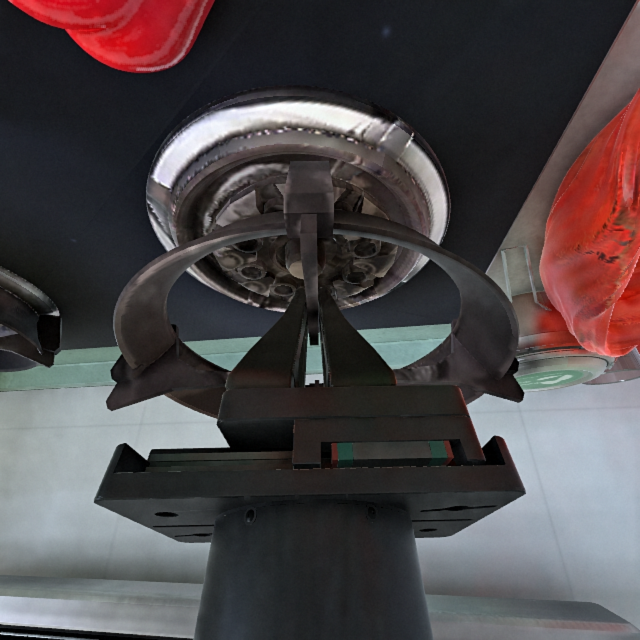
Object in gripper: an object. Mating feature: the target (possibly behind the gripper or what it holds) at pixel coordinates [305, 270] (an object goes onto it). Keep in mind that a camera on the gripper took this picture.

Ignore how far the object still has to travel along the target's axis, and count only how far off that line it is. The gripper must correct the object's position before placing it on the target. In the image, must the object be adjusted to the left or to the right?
To the left
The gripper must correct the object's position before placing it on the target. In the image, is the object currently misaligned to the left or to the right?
To the right
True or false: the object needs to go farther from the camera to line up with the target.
False
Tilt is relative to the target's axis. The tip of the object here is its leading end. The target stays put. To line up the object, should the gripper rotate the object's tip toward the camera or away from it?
Rotate the tip 8.0° toward the camera.
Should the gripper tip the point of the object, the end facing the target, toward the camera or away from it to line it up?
Toward the camera
